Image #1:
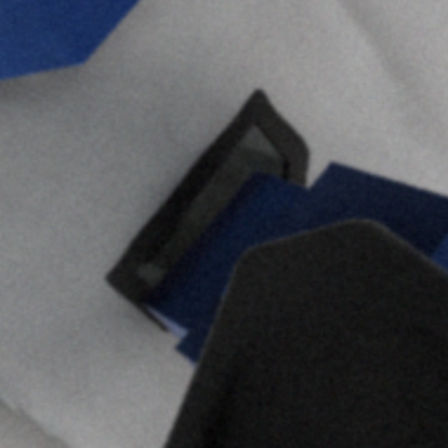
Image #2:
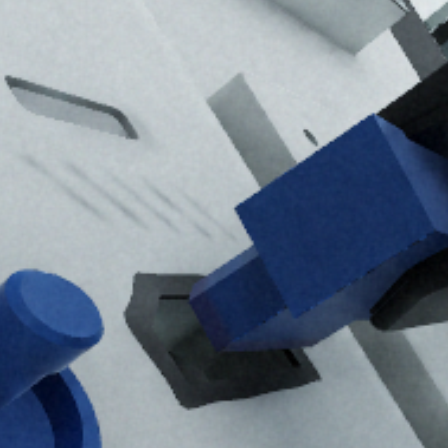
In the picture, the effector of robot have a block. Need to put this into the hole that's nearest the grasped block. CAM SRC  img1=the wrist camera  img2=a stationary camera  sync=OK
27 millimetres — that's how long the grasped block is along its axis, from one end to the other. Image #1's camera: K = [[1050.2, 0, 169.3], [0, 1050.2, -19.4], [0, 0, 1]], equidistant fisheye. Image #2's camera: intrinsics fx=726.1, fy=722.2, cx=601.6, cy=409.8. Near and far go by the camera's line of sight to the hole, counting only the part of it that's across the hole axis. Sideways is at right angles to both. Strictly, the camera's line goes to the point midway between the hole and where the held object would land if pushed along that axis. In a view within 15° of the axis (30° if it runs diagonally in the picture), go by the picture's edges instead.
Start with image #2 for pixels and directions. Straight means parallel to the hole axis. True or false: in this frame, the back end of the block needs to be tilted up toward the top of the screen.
True
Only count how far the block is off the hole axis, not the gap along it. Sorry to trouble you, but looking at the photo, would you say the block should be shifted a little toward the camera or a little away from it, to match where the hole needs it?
toward
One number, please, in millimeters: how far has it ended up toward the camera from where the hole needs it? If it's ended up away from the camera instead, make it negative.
-3.1 mm
